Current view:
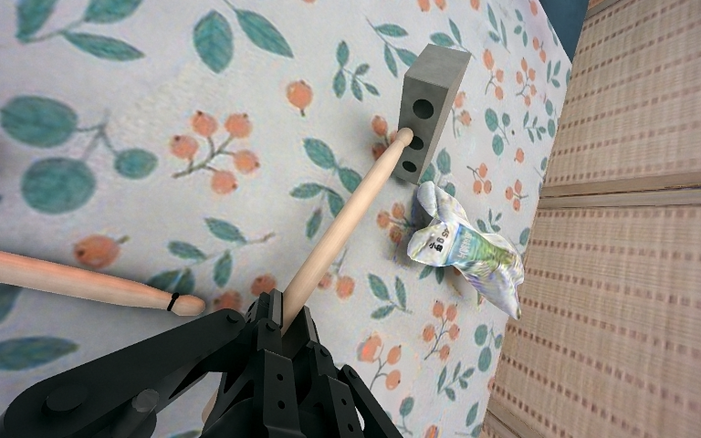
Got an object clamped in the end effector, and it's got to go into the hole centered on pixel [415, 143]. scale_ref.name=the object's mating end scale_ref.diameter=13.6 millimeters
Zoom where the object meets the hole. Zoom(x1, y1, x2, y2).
zoom(350, 70, 450, 170)
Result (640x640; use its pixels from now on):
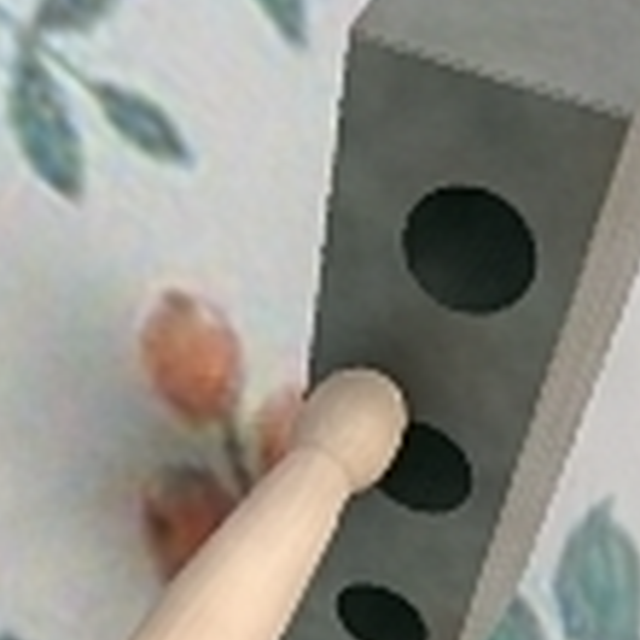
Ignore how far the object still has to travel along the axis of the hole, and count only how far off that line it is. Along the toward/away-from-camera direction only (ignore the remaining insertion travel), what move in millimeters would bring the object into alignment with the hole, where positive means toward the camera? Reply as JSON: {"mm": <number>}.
{"mm": -8.8}
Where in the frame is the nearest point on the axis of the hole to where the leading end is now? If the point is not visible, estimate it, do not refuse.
[416, 469]
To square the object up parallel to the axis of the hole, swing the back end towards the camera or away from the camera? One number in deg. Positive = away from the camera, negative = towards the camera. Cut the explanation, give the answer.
-2
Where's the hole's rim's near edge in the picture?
[442, 432]
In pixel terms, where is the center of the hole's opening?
[417, 468]
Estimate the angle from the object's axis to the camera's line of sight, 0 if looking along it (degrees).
50
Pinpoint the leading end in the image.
[378, 386]
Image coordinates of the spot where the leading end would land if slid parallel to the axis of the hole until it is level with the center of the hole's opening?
[379, 384]
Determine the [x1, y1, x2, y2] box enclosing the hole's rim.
[363, 419, 472, 513]
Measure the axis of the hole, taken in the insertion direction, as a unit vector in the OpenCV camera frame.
[0.54, -0.80, 0.26]
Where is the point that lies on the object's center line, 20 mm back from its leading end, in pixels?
[302, 498]
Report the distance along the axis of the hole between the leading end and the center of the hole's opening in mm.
0.3 mm
